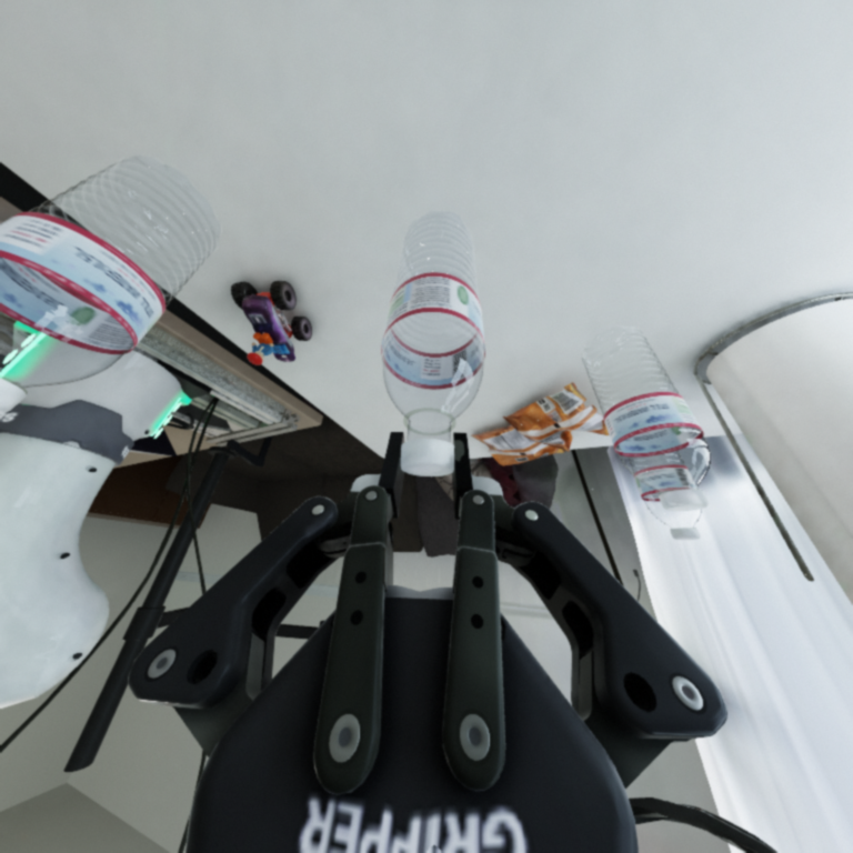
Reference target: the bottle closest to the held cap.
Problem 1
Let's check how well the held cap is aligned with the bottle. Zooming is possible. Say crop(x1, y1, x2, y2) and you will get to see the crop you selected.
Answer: crop(360, 390, 480, 510)
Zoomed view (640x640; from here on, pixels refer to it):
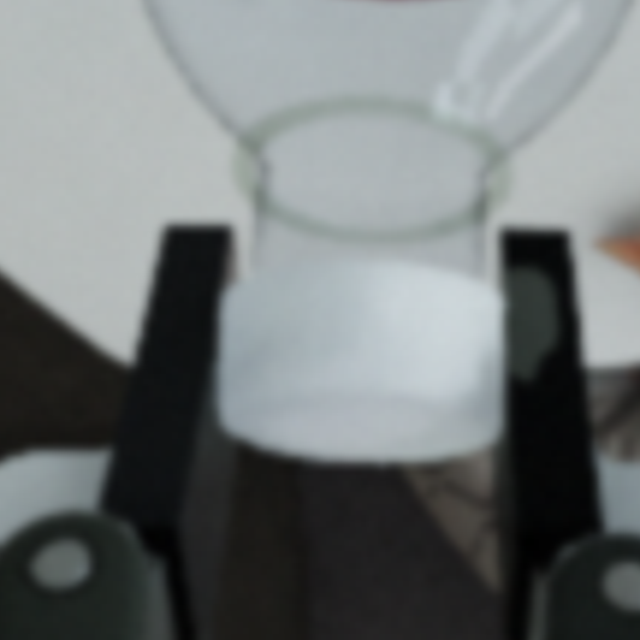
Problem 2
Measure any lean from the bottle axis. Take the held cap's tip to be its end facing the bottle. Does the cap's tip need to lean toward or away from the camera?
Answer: It needs to lean away from the camera.
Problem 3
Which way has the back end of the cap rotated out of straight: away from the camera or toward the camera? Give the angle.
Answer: Away from the camera, 5°
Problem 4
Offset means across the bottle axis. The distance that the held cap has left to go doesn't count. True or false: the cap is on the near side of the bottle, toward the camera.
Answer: False
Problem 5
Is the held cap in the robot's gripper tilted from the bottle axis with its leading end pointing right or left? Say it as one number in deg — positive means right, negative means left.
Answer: -1
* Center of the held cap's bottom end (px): [365, 312]
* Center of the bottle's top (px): [367, 271]
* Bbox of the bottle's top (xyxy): [249, 214, 484, 319]
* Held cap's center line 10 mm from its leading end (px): [361, 414]
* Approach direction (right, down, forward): [0.05, -0.87, 0.49]
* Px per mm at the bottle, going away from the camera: 4.7
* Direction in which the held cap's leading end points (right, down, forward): [0.04, -0.91, 0.41]
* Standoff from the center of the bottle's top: 3.3 mm
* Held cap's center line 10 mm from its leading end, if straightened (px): [360, 411]
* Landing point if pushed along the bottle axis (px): [367, 281]
